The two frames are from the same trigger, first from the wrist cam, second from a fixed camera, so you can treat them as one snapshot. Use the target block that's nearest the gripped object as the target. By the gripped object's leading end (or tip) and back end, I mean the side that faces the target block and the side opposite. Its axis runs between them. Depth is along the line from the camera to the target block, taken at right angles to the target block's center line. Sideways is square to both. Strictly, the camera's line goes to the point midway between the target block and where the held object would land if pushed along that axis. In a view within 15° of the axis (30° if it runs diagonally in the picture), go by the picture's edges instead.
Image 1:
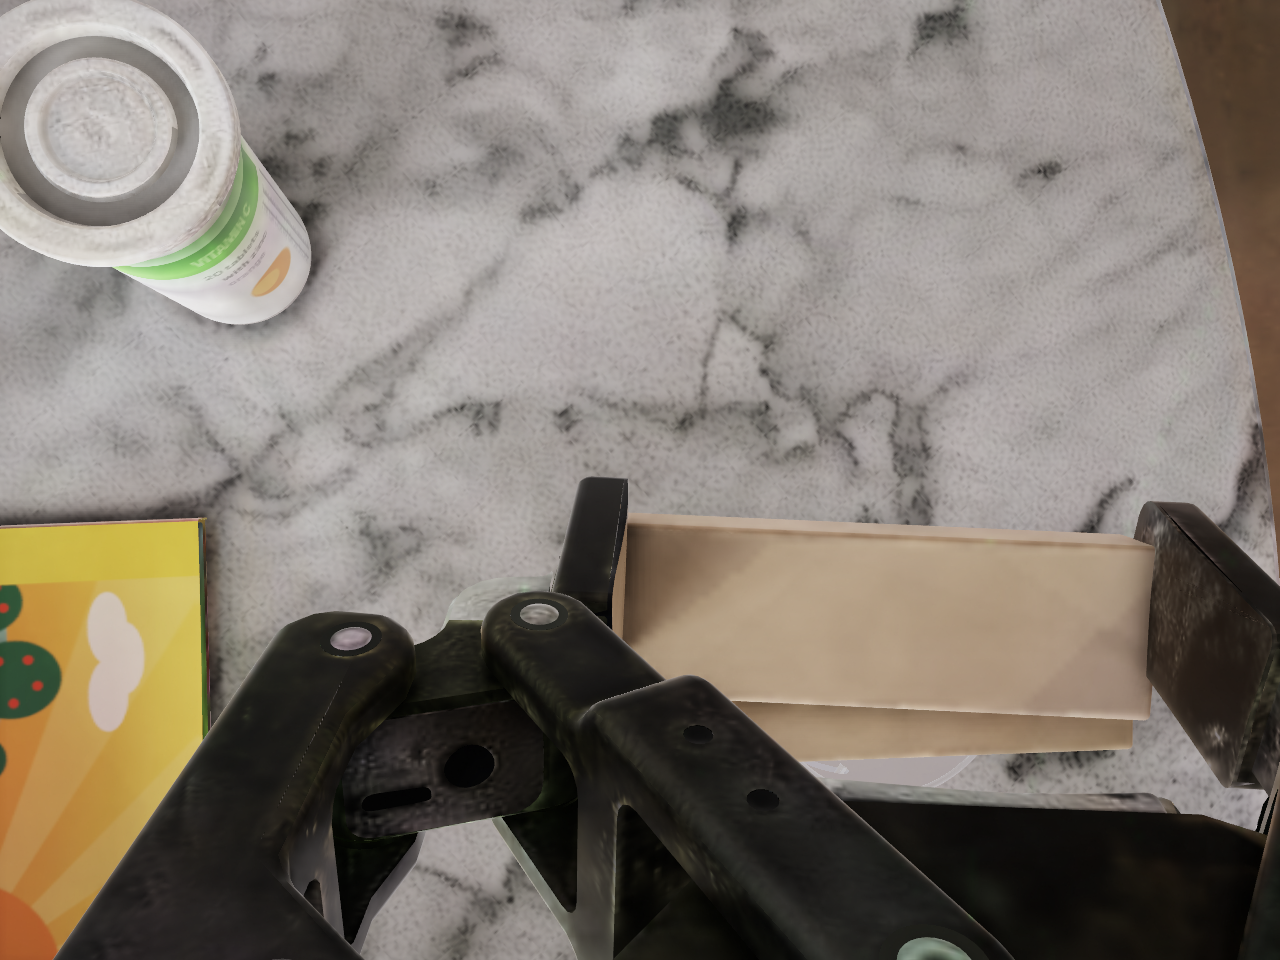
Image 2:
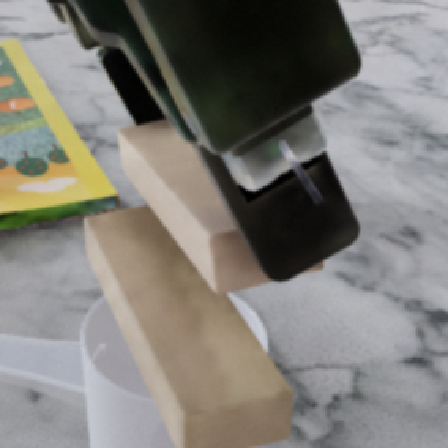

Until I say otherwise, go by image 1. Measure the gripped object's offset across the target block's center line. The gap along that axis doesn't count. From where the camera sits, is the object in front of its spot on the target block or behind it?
in front
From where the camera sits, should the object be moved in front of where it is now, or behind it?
behind
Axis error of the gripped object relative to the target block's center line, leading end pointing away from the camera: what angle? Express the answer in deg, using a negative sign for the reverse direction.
+7
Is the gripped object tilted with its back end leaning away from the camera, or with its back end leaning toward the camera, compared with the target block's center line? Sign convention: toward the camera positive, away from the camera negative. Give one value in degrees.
+7
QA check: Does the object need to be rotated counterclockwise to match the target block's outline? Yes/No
Yes
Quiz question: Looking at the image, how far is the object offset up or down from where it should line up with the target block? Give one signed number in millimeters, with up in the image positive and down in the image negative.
+8 mm
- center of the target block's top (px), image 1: x=921, y=683
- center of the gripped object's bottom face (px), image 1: x=864, y=602
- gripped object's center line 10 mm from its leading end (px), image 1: x=877, y=616
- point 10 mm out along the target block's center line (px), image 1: x=947, y=696
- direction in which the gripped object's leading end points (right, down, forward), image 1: [0.03, -0.08, 1.00]
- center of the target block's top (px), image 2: x=172, y=289
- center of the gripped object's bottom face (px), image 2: x=207, y=212
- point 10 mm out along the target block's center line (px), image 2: x=172, y=256
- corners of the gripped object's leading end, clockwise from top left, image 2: x=122, y=172, x=200, y=153, x=325, y=270, x=217, y=297
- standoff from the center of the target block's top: 11 mm
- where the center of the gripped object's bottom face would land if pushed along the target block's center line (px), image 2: x=206, y=246
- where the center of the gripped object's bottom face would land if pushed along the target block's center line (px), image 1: x=841, y=594
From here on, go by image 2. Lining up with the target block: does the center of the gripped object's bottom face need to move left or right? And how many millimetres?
left, 8 mm
